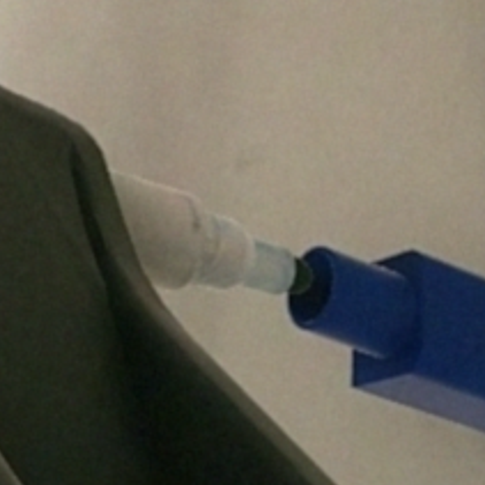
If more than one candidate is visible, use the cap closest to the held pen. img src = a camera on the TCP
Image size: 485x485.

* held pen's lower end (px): x=308, y=279
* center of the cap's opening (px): x=310, y=286
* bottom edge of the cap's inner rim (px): x=300, y=321
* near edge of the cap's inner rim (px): x=330, y=294
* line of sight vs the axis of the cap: 56°
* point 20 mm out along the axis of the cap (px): x=151, y=228
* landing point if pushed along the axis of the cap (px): x=356, y=296
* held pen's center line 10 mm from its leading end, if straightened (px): x=225, y=248
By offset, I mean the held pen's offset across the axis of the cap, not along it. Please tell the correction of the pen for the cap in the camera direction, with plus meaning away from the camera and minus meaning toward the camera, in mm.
+8.1 mm
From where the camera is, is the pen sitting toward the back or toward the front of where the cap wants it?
front
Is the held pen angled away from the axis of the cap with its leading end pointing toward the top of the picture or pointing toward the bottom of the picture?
up
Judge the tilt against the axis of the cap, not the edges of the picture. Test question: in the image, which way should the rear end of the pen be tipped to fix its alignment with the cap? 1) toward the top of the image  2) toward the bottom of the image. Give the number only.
1
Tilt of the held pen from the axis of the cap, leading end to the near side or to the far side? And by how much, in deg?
4° to the far side
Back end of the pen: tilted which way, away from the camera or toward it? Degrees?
Toward the camera, 4°
